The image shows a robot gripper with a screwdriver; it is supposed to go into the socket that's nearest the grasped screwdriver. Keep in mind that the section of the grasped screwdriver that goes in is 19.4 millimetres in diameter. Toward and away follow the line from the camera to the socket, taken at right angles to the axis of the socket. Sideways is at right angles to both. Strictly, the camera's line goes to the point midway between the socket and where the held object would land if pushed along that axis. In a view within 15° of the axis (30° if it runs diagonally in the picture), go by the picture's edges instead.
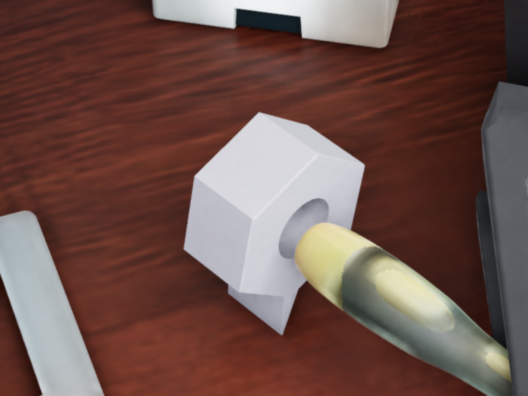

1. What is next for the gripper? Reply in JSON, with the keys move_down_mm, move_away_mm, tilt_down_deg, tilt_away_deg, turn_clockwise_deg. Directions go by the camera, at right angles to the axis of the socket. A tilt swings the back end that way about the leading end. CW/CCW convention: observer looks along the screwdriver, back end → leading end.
{"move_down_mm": -2.4, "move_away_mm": 3.4, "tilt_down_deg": 1, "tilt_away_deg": -6, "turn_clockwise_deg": 0}
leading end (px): (305, 240)
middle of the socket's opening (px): (303, 228)
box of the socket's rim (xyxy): [278, 198, 328, 258]
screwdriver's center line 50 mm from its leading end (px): (445, 337)
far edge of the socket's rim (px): (317, 238)
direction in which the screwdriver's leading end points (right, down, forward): [-0.75, -0.52, 0.42]
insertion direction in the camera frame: [-0.69, -0.51, 0.51]
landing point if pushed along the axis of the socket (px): (294, 231)
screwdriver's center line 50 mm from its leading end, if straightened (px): (437, 337)
